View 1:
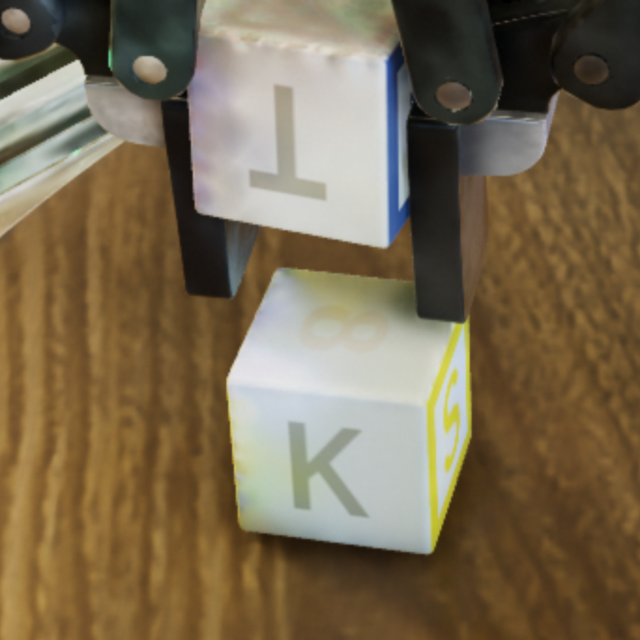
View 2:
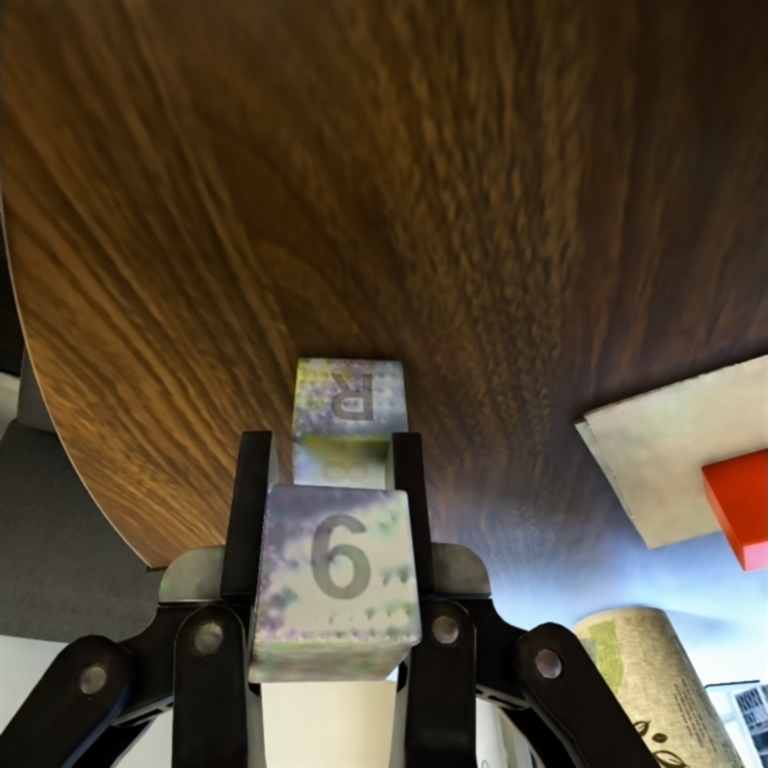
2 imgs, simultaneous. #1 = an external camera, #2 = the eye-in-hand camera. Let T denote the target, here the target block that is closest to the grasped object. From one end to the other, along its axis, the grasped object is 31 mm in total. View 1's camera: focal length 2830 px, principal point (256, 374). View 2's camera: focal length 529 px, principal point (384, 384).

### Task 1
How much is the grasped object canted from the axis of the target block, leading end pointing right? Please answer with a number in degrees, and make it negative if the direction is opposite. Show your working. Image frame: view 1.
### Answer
Leading end at (328, 179)
20 mm back along its center line: (323, 59)
If it were straight, that would be at (322, 58)
The difference has a component of 1.8 px right
At about 7.17 px/mm, that's 1.8 / 7.17 = 0.3 mm
Its tail end leans asin(0.3 / 20) = 1° that way, so its leading end points left
Answer: -1

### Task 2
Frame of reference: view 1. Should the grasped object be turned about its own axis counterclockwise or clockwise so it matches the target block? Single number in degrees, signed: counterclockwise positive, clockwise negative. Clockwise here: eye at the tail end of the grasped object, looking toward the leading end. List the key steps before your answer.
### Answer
Across its leading end, its midline runs from (233, 161) to (424, 197)
Matched to the target block, that would run from (229, 168) to (428, 190)
So it's rolled about 8° clockwise
Answer: 8

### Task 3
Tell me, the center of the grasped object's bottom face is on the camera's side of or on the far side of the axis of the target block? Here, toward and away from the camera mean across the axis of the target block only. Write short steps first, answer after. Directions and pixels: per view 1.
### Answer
View 1: leading end at (328, 179), target block at (349, 330)
View 2: leading end at (329, 517), target block at (348, 472)
Let g be the gap along the axis, d the offset away from view 1's camera, and s the offset to the right in view 1
s ≈ -2.0 mm
In view 1 it looks 21.9 mm out along the axis: 0.81 g + 0.59 d = 21.9
In view 2 it looks 10.3 mm out along the axis: 0.85 g - 0.52 d - 0.11 s = 10.3
Solving: g = 18.8 mm, d = 11.3 mm
Answer: Far side

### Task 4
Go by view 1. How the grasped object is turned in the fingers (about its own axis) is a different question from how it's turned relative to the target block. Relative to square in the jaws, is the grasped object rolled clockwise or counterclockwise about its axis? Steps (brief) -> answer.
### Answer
Across its leading end, its midline runs from (233, 161) to (424, 197)
Square in the fingers, that would run from (228, 169) to (428, 189)
So it's rolled about 9° clockwise
Answer: Clockwise
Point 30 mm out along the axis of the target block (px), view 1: (341, 155)
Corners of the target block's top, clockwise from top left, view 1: (275, 263), (470, 283), (428, 402), (223, 379)
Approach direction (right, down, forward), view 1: [0.06, 0.80, 0.60]
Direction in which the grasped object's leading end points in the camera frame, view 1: [0.04, 0.80, 0.60]
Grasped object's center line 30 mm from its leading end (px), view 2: (328, 660)
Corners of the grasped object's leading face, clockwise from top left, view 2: (268, 479), (408, 488), (378, 548), (260, 543)
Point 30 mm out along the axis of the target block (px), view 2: (348, 583)
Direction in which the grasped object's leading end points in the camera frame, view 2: [-0.06, -0.75, 0.66]
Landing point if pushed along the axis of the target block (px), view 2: (330, 449)
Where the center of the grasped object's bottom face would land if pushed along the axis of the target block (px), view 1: (333, 286)
